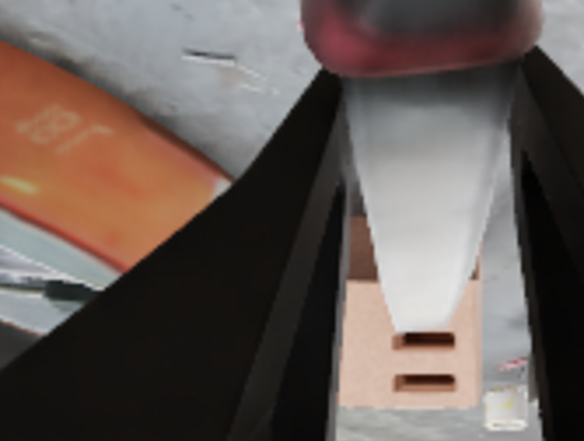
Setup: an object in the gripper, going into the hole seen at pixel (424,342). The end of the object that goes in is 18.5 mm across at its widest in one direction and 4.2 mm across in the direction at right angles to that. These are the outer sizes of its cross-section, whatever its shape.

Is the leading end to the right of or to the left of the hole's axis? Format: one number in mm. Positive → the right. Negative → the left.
0.8
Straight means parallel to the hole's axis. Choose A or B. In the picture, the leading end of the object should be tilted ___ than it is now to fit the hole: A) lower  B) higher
B
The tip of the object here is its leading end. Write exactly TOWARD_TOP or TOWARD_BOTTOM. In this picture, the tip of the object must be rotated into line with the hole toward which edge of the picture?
TOWARD_TOP
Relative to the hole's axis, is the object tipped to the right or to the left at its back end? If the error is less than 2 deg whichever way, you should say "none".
Right
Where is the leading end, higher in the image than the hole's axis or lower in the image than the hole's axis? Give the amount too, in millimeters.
Higher, 7.1 mm
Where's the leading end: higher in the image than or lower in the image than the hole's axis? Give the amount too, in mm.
Higher, 7.1 mm
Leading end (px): (421, 325)
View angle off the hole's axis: 8 deg
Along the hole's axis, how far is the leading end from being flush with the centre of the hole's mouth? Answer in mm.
Hard to tell when looking along the axis: roughly 4 to 35 mm. A side view would settle it.
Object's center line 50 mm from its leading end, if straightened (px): (399, 334)
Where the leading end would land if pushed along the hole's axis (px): (426, 322)
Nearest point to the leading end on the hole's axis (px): (418, 345)
